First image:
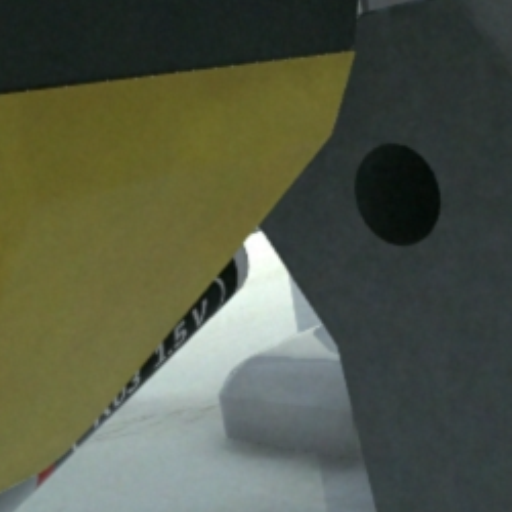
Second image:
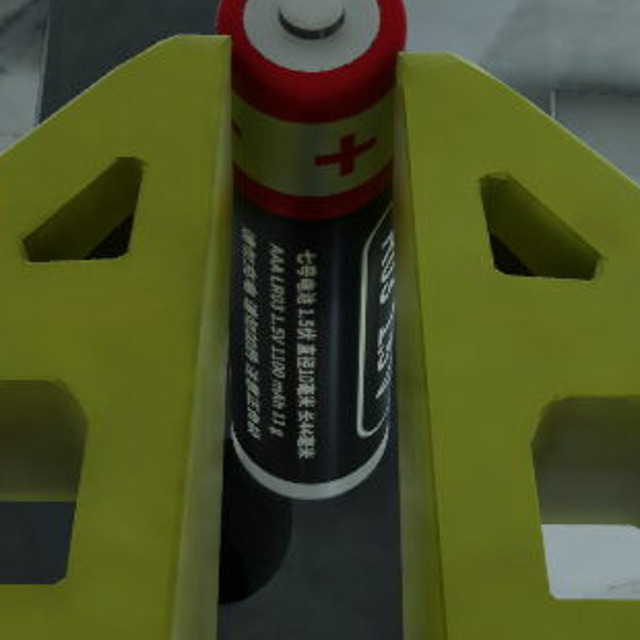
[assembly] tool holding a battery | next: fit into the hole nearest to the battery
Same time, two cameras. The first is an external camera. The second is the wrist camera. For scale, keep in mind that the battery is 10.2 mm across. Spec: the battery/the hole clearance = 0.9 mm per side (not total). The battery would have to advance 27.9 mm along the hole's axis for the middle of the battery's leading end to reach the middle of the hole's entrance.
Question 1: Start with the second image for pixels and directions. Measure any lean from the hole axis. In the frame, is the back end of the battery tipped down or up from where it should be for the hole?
up

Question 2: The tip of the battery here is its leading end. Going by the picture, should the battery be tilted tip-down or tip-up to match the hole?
tip-up

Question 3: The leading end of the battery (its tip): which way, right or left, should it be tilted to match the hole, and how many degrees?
Left, 8.1°

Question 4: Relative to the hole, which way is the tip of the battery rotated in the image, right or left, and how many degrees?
Right, 8.1 degrees

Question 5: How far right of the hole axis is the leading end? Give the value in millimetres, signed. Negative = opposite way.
3.1

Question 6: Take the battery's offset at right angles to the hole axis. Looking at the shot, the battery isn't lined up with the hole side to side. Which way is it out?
Right

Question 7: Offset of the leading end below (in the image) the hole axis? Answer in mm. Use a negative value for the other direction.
0.2

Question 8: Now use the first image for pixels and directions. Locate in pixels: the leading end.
(208, 249)

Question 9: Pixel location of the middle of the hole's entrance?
(396, 195)

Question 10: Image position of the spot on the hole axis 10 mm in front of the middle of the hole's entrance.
(342, 213)

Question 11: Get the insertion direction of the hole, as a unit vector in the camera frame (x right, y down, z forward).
[0.68, -0.24, 0.70]

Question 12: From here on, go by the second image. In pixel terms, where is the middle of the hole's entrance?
(213, 519)

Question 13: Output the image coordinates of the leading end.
(309, 432)

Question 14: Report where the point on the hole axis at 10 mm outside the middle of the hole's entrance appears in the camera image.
(229, 489)

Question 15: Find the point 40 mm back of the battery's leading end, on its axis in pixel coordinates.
(311, 55)

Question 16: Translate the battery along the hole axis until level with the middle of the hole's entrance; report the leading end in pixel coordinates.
(254, 524)

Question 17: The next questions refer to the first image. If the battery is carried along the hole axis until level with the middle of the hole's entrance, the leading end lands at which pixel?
(374, 194)
